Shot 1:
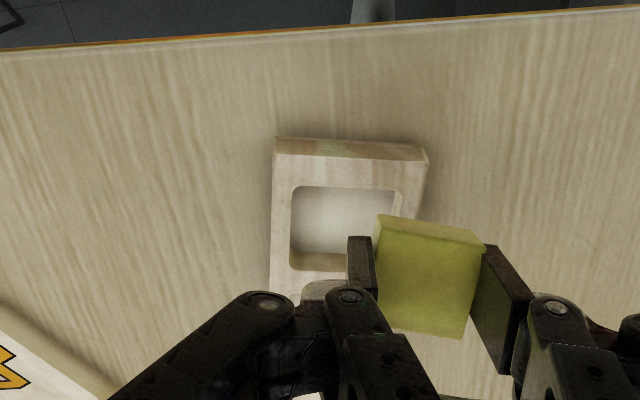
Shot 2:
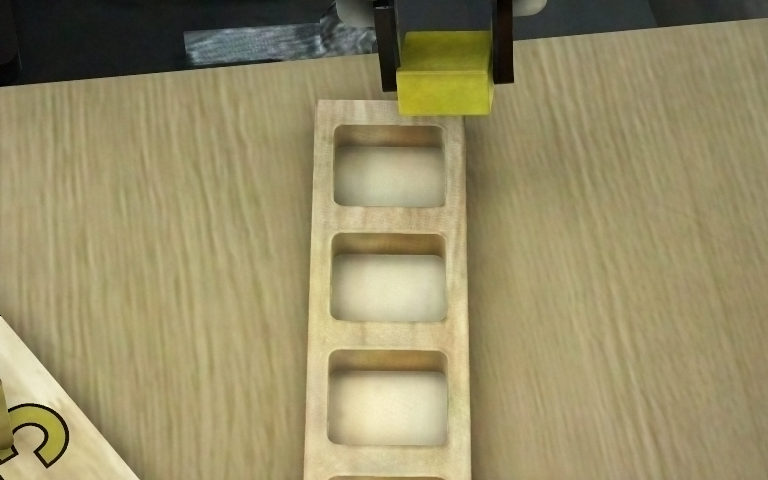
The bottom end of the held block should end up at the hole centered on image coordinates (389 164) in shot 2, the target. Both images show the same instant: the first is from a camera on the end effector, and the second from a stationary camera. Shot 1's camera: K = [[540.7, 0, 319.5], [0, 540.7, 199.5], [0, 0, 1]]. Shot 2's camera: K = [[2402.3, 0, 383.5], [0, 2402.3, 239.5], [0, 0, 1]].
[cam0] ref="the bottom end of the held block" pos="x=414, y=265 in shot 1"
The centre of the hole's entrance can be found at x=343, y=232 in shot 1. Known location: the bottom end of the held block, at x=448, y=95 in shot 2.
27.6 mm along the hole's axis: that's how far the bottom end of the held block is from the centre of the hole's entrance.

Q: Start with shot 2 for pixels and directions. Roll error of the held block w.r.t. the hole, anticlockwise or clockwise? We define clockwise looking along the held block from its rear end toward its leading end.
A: Clockwise
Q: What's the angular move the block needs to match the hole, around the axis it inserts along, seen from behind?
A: 6 degrees counterclockwise
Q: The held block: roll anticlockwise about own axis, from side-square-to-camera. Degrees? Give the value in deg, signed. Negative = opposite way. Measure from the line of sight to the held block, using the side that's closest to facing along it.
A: -8
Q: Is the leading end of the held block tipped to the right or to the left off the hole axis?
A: Right
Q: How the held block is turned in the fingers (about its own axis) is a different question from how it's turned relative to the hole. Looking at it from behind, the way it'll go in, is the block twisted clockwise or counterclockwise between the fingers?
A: clockwise
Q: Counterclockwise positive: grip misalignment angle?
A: -7°
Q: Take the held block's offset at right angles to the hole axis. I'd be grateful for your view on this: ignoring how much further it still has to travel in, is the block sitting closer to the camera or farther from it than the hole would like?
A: farther
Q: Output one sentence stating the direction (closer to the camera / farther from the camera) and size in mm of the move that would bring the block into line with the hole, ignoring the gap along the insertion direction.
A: Move it 8.3 mm closer to the camera.
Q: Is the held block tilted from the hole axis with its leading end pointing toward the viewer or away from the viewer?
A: Toward
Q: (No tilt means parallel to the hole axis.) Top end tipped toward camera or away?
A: away
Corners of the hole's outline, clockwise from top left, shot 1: x=292, y=185, x=404, y=191, x=387, y=274, x=286, y=270
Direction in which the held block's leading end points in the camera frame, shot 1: [0.02, -0.25, 0.97]
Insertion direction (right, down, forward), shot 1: [-0.04, -0.54, 0.84]
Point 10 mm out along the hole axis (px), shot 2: x=389, y=145
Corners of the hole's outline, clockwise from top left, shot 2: x=334, y=123, x=445, y=125, x=445, y=207, x=331, y=205
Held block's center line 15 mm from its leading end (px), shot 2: x=446, y=56
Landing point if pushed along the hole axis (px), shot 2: x=447, y=148
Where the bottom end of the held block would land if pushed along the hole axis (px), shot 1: x=400, y=217
